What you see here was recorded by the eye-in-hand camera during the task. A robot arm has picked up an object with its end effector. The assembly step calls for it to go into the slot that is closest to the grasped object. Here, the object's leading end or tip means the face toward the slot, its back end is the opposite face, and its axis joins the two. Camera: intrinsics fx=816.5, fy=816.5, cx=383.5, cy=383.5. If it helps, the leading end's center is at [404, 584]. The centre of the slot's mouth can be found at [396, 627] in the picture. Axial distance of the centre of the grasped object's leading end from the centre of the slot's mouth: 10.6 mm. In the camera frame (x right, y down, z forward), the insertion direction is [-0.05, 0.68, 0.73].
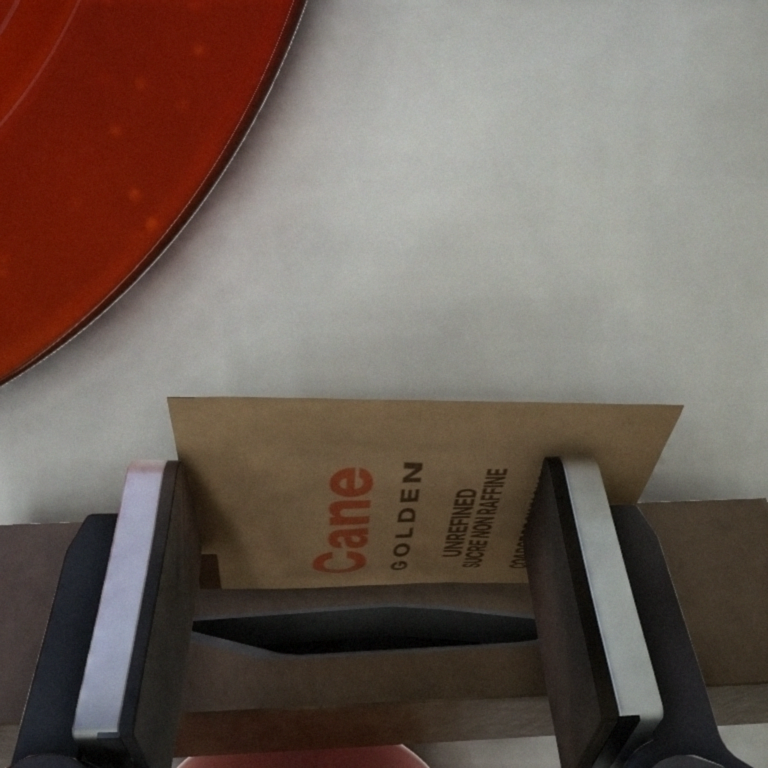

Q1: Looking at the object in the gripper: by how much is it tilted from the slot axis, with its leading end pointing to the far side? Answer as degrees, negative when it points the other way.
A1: -2
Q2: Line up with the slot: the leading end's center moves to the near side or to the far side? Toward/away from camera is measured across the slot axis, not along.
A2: near side
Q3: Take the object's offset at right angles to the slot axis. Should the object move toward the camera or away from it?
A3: toward
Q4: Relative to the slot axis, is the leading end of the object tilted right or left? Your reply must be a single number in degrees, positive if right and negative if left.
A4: -1
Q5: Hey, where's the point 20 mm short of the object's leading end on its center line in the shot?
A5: [415, 509]
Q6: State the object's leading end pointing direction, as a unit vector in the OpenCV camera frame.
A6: [-0.06, 0.71, 0.71]
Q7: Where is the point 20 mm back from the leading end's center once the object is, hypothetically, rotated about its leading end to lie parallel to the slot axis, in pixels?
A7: [413, 513]
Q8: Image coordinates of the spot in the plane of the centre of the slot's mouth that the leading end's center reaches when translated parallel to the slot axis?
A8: [400, 615]
